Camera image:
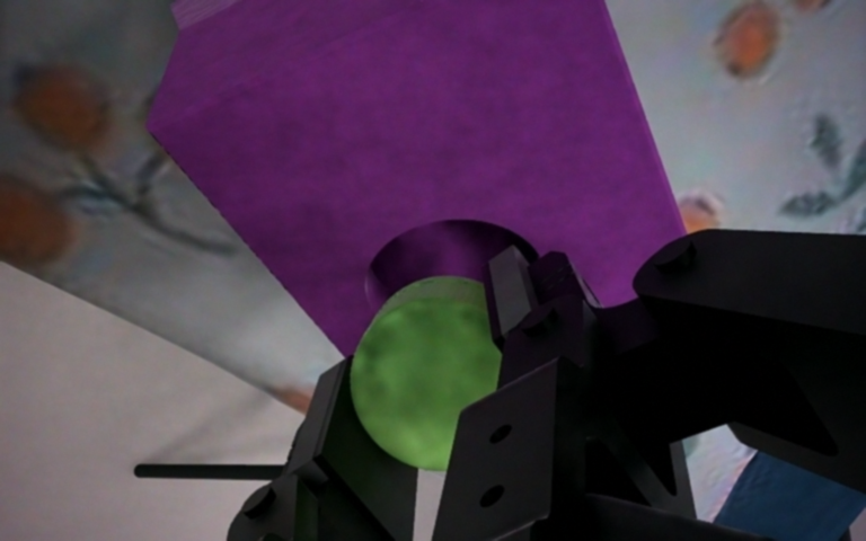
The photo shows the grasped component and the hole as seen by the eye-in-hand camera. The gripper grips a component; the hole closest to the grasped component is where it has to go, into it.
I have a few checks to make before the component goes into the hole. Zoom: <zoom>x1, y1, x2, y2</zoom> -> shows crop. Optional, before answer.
<zoom>220, 80, 630, 490</zoom>
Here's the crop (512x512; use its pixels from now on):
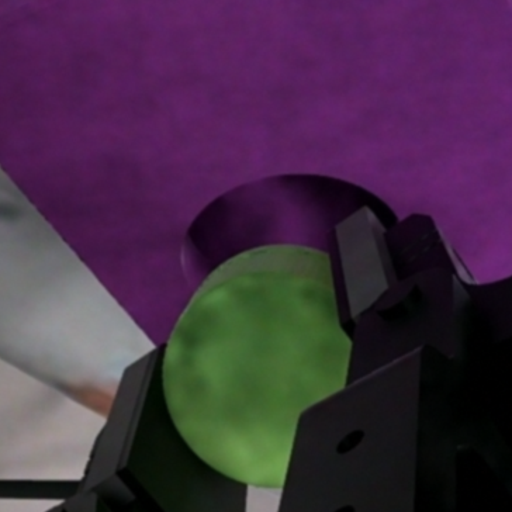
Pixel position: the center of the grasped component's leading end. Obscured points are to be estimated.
[285, 346]
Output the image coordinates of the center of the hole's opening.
[294, 258]
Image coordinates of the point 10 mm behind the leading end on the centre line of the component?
[278, 368]
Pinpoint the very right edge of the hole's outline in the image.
[407, 252]
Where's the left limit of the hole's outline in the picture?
[181, 265]
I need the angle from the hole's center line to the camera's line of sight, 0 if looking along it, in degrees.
46
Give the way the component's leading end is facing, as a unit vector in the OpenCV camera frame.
[0.11, -0.19, 0.98]
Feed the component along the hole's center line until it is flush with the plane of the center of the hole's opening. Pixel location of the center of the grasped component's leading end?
[282, 279]
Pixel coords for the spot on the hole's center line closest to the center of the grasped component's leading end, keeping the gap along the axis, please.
[298, 326]
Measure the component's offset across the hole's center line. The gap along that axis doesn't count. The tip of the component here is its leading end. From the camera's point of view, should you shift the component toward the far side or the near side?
The near side
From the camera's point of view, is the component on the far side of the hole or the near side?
The far side
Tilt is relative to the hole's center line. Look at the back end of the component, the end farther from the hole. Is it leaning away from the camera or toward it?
Toward it
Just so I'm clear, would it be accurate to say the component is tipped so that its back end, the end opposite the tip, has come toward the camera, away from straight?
Yes
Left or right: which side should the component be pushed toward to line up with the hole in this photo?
right
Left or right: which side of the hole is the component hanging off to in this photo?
left
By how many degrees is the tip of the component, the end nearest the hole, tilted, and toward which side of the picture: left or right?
6° to the right
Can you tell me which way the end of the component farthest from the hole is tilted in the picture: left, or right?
Left
